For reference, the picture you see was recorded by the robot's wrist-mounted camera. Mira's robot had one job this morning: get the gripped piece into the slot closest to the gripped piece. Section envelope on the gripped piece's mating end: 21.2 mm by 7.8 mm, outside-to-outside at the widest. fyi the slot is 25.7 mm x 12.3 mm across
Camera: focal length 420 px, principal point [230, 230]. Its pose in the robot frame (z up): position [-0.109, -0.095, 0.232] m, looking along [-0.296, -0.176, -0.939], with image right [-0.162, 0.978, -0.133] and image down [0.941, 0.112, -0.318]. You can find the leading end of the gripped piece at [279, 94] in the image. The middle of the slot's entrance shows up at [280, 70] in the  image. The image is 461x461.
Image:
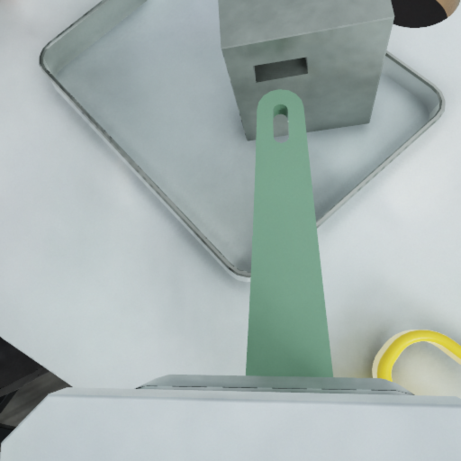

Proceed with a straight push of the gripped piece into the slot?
Not yet. Tilt the gripped piece's back end 3.7 deg to the right, pivoting on its leading end. Turn it 4.5 deg anticlockwise, as seen from its back end. Shift the gripped piece 1.9 mm to the right and 1.7 mm away from the viewer. Then slide it straight in.
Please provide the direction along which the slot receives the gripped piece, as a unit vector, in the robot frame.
[-0.98, -0.22, 0.00]
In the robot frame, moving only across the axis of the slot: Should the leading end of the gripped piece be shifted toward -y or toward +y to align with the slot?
+y
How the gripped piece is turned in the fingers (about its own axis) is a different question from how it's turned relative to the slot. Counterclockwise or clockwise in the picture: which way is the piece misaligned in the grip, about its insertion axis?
clockwise
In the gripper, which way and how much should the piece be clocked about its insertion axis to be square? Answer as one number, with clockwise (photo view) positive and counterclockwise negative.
-3.3°
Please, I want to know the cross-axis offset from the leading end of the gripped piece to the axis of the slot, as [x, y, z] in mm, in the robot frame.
[-0.4, 1.9, -1.6]
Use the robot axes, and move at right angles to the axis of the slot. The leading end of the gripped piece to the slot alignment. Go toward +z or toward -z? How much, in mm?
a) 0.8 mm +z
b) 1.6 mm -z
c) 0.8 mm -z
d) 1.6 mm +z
b
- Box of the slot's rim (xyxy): [252, 56, 307, 82]
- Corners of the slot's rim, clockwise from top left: [252, 65], [307, 56], [307, 74], [255, 82]
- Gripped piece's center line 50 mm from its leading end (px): [282, 192]
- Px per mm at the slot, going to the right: 2.1
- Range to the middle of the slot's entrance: 21.8 cm
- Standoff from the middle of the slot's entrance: 15.1 mm
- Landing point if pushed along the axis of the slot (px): [276, 68]
